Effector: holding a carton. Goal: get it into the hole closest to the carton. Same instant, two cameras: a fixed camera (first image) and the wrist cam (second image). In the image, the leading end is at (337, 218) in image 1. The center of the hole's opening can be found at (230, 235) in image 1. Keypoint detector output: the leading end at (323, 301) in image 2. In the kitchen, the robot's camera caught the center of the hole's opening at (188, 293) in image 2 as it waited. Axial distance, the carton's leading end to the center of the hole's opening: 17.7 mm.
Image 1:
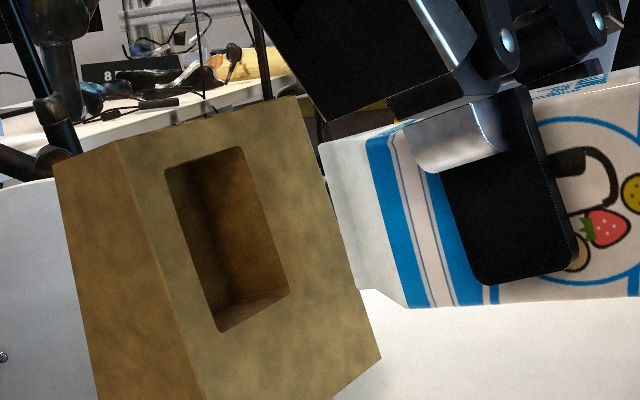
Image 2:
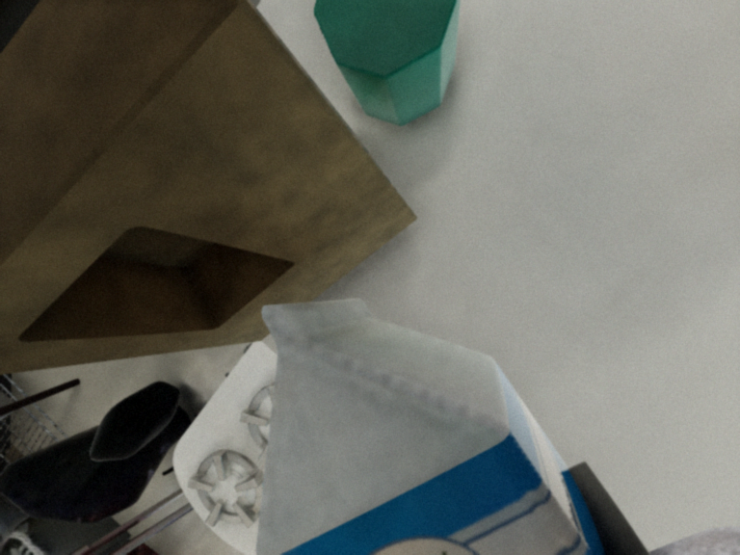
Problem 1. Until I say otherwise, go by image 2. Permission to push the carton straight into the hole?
Not yet. Swing the carton's rear end 4.4° towards the camera, pivoting on its leading end. Move the carton 22 mm left and 7 mm away from the camera. Then push it straight in.
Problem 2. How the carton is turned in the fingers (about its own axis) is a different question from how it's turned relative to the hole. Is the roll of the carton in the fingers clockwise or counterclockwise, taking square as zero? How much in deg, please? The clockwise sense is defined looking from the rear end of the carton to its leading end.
1.5° counterclockwise
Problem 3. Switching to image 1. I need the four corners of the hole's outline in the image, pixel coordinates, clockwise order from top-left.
(160, 169), (241, 144), (291, 293), (218, 335)
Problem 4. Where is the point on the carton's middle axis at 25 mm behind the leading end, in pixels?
(415, 206)
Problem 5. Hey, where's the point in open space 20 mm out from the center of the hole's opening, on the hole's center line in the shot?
(287, 220)
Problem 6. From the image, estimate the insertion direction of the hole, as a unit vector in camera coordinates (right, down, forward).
[-0.77, 0.20, 0.61]
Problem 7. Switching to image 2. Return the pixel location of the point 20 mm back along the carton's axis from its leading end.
(378, 392)
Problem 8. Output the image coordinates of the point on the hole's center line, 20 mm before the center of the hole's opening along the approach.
(229, 378)
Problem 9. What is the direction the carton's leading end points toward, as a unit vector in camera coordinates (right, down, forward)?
[-0.53, -0.83, 0.19]
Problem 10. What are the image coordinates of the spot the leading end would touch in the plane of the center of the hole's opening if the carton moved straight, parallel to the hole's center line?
(280, 231)
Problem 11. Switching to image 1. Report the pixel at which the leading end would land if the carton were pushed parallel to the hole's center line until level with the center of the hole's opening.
(288, 230)
